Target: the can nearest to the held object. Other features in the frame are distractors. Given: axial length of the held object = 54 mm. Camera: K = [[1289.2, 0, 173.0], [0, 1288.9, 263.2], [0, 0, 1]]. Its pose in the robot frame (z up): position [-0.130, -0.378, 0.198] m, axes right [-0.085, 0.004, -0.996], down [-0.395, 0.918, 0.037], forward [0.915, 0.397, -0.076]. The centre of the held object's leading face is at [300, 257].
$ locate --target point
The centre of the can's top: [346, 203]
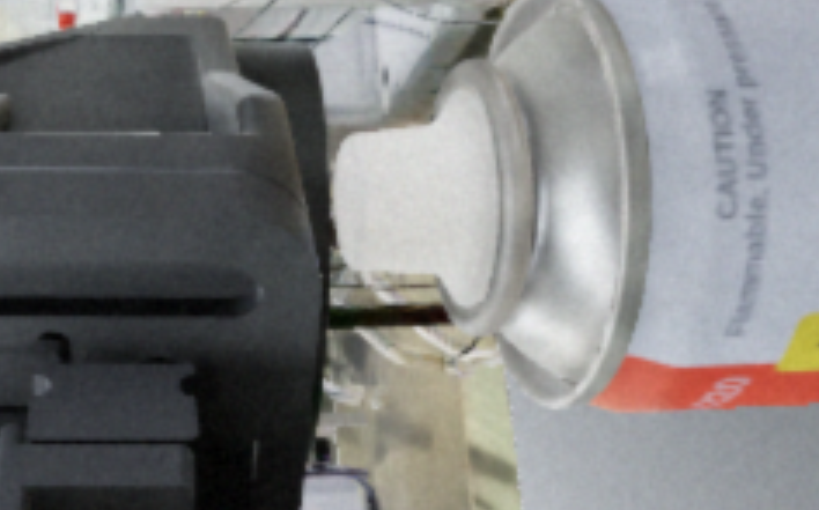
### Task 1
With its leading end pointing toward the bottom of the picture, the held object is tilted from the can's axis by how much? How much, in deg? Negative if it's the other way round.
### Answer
3
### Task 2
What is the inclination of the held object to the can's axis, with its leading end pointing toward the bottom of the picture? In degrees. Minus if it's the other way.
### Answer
3
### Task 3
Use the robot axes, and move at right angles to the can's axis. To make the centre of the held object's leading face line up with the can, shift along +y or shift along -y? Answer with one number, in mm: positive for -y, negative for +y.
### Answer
9
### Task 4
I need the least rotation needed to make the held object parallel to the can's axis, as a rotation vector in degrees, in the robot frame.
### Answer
[-1, -4, 0]
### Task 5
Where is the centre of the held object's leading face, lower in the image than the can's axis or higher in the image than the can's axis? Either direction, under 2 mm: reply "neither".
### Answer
lower
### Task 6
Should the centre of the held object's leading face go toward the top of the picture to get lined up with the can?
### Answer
yes
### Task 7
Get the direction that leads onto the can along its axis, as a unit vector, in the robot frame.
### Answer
[0.00, 0.00, -1.00]
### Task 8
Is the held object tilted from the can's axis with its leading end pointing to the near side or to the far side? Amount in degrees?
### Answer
near side, 3°
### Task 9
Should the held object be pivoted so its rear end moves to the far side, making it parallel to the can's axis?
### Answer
no
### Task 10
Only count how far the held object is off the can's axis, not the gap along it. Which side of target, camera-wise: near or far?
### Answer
Far.
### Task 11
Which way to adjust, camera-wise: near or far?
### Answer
Near.
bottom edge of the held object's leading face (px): [297, 466]
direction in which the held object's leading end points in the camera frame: [1.00, 0.01, 0.02]
